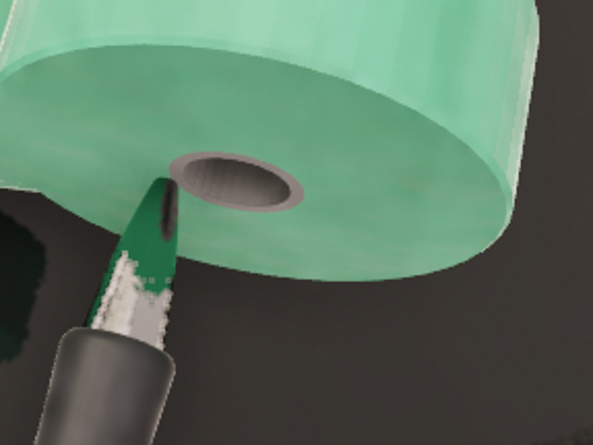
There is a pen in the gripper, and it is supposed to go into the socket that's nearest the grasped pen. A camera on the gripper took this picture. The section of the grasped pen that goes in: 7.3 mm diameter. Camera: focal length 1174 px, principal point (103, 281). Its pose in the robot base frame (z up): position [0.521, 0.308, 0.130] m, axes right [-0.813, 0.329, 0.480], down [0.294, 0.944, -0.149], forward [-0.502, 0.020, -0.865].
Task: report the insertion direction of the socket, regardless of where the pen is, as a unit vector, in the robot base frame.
[-0.61, -0.79, 0.00]
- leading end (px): (166, 181)
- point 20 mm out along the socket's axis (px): (192, 372)
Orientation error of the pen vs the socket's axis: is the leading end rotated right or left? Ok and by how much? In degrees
2° right
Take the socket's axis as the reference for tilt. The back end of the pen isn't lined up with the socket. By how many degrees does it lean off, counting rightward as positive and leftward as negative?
-2°
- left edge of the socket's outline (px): (181, 170)
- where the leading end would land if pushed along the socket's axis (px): (167, 179)
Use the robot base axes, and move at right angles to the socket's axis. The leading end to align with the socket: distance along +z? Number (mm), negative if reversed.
+5.9
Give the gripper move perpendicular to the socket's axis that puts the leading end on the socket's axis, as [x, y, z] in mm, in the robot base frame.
[-3.6, 2.8, 5.9]
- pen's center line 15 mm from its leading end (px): (128, 317)
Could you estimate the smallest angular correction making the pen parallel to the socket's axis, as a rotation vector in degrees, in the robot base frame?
[2, -1, 1]
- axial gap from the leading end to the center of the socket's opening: 0.3 mm
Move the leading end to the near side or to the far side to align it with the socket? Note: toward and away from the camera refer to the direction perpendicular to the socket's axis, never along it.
near side
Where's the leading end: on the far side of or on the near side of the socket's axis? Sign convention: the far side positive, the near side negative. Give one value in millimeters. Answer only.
+3.0
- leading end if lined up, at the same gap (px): (235, 186)
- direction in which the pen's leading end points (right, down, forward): [0.27, -0.93, 0.26]
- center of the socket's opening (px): (235, 183)
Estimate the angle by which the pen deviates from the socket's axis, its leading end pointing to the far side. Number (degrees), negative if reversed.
-2
